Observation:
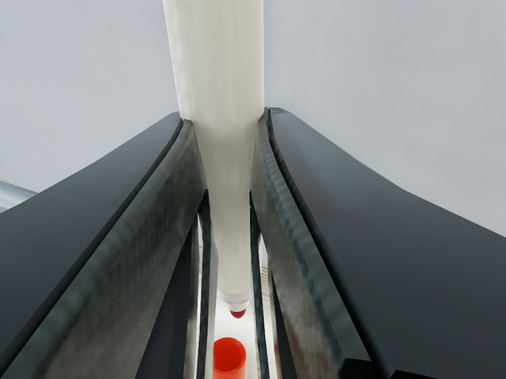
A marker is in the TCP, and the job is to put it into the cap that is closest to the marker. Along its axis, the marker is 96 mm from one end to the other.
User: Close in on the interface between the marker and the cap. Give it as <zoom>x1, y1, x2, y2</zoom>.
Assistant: <zoom>120, 179, 320, 379</zoom>
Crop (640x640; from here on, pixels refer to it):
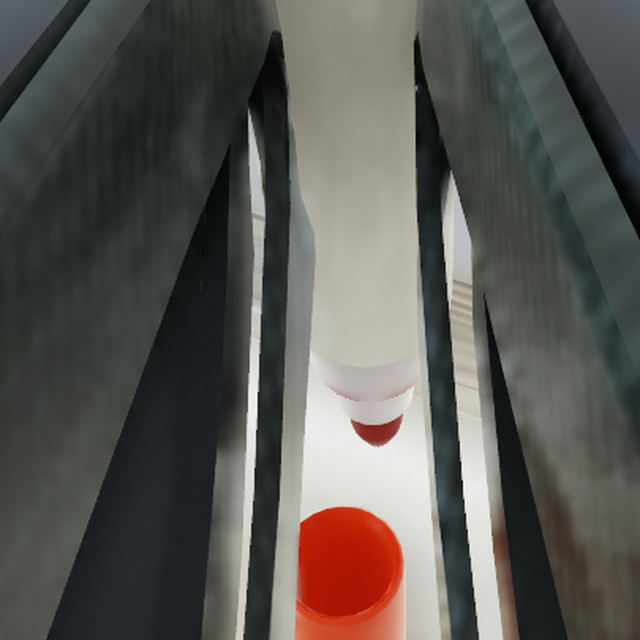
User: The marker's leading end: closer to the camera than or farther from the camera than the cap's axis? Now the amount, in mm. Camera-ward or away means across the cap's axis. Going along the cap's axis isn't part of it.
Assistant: 0 mm
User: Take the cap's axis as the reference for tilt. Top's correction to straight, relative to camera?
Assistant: 3° away from the camera.
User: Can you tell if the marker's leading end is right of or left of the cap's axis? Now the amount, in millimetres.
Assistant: Right, 4 mm
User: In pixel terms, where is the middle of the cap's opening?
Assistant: (340, 562)
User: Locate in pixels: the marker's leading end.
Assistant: (378, 437)
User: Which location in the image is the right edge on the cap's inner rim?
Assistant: (394, 556)
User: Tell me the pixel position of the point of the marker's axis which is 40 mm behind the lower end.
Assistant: (351, 96)
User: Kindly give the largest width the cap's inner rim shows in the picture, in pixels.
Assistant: 108 px
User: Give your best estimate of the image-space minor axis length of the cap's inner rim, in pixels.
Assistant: 102 px
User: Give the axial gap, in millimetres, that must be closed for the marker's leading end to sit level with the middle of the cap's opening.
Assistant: 21 mm
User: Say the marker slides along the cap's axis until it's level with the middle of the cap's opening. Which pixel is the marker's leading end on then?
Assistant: (385, 562)
